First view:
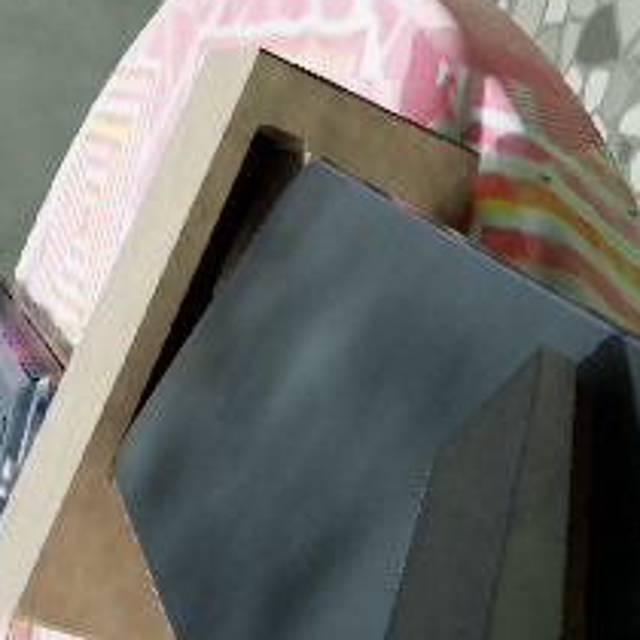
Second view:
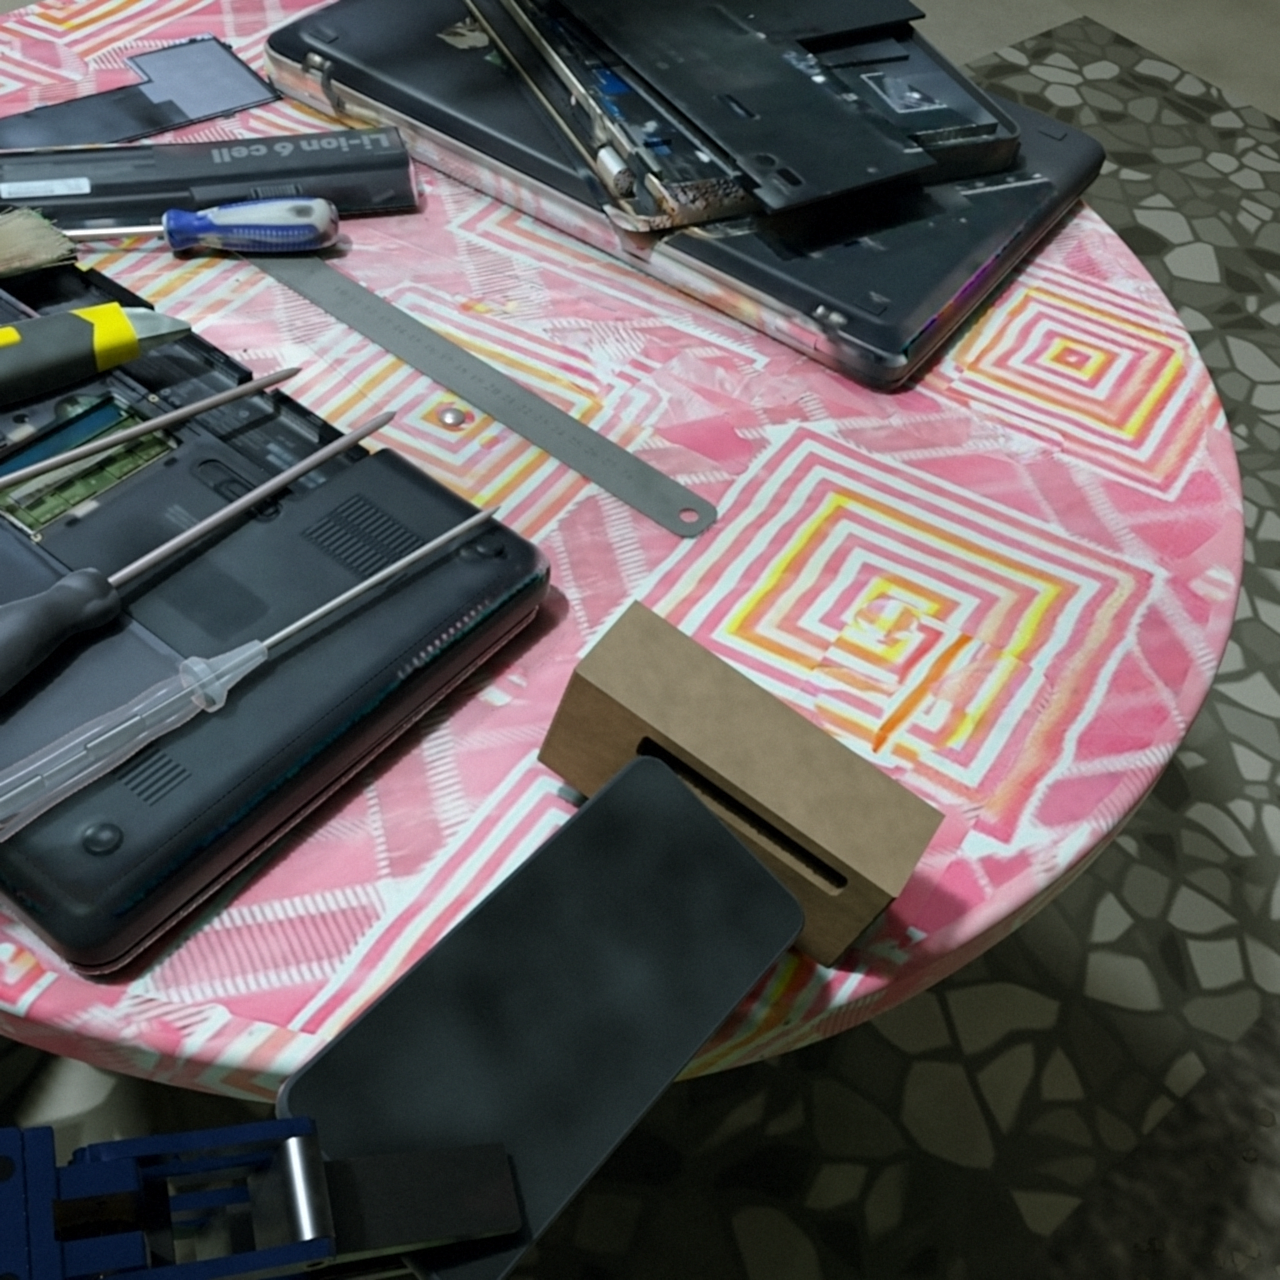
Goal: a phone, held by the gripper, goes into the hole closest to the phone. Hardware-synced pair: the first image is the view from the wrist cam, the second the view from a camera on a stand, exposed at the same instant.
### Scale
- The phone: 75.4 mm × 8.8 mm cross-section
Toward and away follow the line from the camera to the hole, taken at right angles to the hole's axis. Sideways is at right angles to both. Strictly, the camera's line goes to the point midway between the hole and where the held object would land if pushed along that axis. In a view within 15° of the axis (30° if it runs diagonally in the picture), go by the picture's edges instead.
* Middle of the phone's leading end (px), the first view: (224, 314)
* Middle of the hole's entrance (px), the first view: (212, 308)
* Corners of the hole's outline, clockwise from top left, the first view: (260, 119), (315, 144), (162, 502), (103, 482)
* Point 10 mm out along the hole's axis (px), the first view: (226, 316)
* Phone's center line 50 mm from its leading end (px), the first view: (286, 390)
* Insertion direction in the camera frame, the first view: [-0.41, -0.01, 0.91]
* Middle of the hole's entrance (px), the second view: (739, 816)
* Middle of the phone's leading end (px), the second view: (727, 833)
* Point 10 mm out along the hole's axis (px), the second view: (724, 837)
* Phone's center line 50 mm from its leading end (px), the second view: (631, 933)
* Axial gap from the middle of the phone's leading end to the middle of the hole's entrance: 8.3 mm
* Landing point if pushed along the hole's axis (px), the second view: (739, 816)
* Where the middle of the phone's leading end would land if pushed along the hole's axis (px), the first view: (212, 308)
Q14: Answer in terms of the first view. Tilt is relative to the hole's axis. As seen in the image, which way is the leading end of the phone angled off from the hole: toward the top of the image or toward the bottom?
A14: top
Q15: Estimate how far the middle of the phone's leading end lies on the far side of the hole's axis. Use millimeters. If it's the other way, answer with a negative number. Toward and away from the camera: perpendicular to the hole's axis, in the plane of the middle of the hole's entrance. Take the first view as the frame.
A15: 0.0
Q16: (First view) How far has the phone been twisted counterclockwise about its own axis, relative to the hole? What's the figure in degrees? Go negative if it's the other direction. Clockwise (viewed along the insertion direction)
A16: -8
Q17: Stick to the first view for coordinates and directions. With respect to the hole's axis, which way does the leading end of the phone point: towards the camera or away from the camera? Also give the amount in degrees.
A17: Away, 1°
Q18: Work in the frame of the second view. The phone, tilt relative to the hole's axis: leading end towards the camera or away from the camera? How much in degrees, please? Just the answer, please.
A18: Away, 2°
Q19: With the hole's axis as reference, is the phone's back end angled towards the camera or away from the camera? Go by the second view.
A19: Towards
